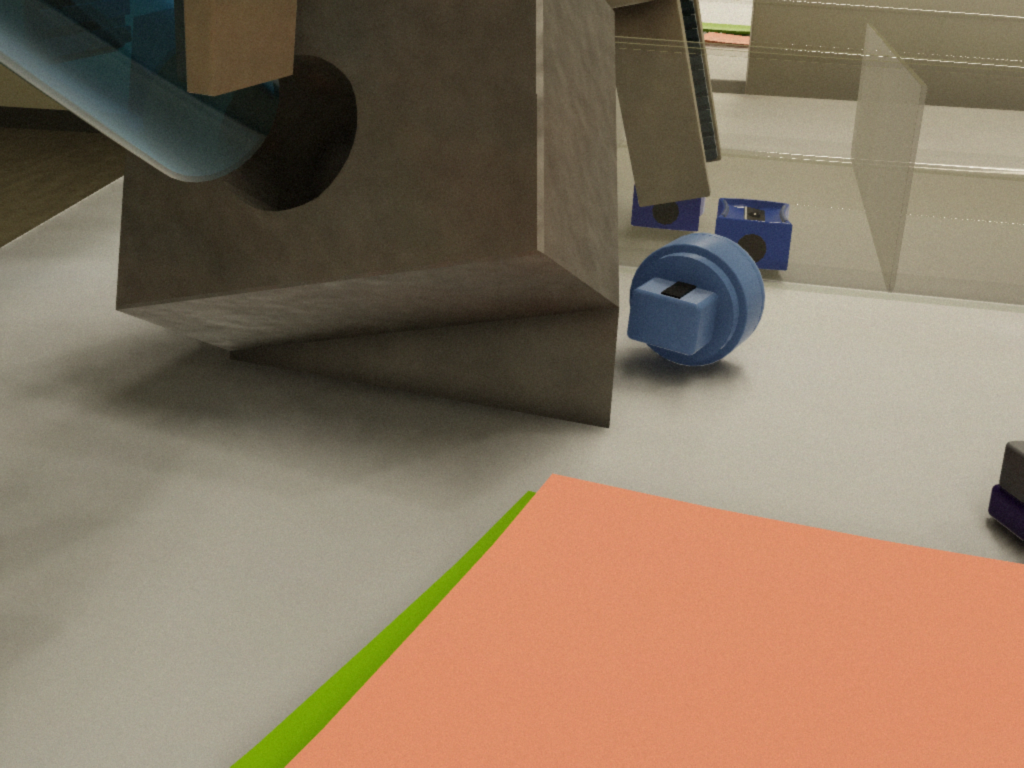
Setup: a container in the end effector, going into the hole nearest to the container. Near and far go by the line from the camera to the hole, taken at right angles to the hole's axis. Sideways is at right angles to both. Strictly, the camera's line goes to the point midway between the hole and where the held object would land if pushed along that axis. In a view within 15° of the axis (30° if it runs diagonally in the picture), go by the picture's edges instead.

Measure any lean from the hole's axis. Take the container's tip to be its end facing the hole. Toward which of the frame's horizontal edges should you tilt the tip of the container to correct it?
Toward the top edge
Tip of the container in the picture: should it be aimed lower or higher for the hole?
higher
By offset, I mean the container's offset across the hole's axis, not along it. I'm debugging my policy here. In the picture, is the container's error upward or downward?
Downward
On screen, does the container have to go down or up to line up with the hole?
Up
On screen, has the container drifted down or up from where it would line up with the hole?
Down
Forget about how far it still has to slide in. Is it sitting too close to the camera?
Yes
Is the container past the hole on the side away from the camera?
No
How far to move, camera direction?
2.5 mm away from the camera.
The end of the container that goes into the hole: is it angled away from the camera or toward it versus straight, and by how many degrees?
Away from the camera, 3.8°
